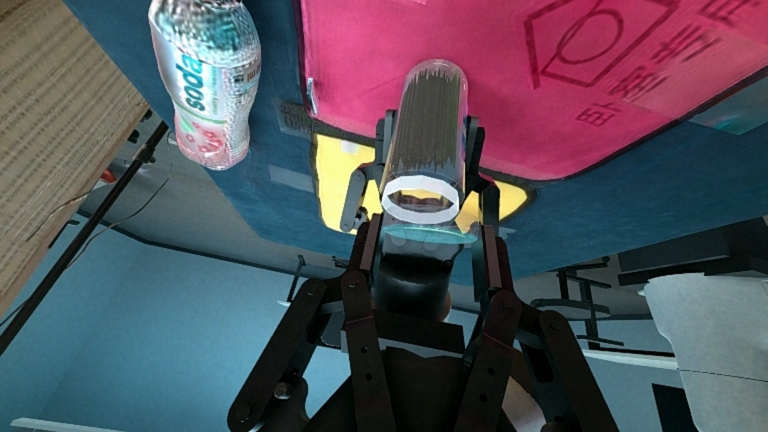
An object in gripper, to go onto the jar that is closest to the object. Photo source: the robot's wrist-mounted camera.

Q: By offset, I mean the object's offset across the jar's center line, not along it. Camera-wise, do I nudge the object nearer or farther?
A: farther

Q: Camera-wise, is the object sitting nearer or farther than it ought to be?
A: nearer

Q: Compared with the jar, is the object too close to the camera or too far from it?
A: Too close

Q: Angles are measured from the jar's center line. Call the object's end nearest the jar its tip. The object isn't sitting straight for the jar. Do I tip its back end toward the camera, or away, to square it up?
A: Toward

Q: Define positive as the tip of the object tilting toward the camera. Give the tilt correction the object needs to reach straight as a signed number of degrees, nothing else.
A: -14

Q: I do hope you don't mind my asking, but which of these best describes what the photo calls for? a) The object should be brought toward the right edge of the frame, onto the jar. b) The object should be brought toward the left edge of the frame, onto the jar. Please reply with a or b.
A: b

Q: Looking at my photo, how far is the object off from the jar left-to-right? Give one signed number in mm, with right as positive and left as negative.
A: +7 mm
